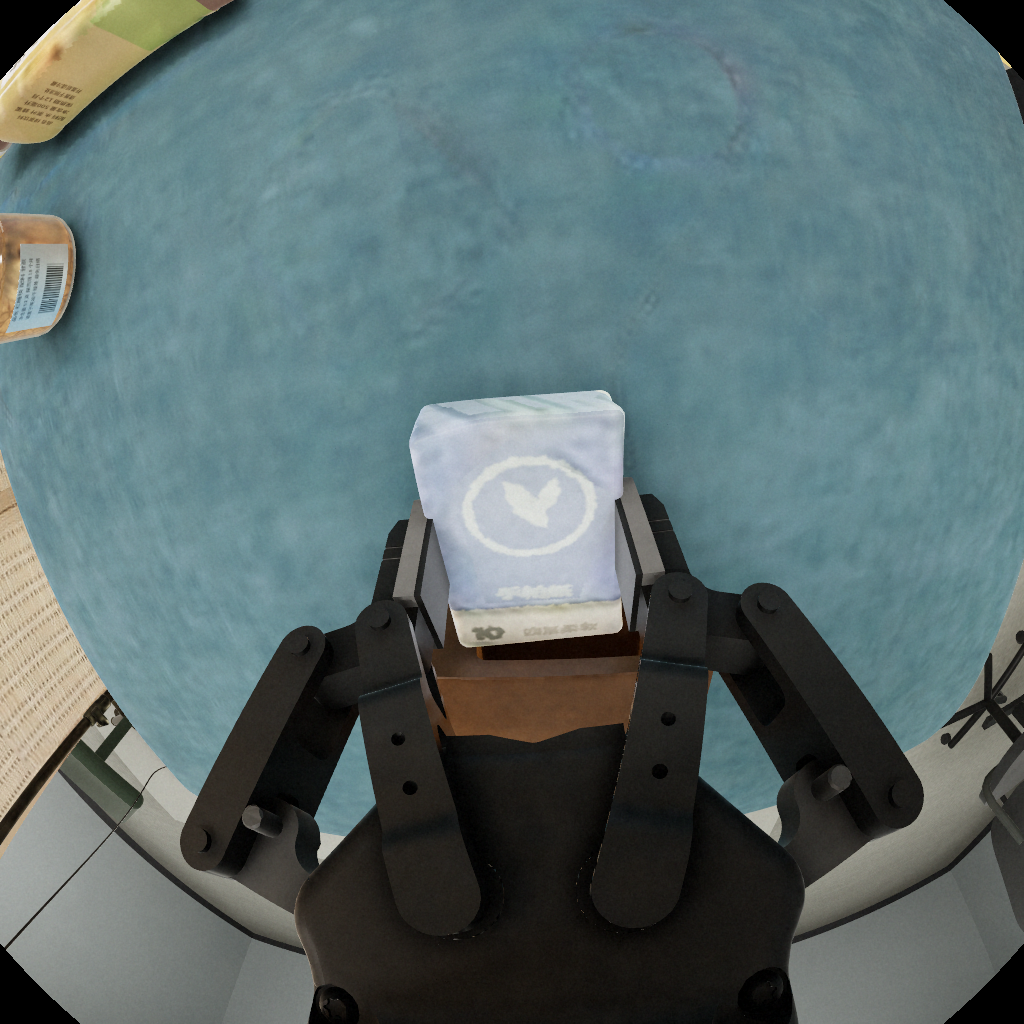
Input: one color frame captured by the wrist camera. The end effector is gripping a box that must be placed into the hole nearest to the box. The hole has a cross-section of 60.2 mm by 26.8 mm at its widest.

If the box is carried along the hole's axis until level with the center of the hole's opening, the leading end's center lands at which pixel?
[538, 630]
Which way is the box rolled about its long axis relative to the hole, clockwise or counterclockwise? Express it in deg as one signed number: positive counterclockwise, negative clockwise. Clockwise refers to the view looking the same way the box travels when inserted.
2
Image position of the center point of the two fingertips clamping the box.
[526, 522]
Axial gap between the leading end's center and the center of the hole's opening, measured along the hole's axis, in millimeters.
3.9 mm
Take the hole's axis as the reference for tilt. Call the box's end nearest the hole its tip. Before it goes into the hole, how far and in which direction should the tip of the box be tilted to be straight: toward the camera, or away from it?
9° toward the camera
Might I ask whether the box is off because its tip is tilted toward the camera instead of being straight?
No
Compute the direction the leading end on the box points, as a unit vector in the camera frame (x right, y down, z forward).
[0.12, 0.85, 0.51]
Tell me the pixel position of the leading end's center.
[538, 621]
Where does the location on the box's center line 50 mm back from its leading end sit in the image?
[522, 492]
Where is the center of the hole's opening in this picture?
[562, 634]
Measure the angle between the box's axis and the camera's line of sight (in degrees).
45 degrees
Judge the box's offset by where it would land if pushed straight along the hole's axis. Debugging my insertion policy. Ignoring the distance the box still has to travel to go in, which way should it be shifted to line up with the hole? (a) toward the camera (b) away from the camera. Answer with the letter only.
a
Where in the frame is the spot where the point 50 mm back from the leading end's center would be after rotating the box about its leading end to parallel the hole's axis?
[531, 480]
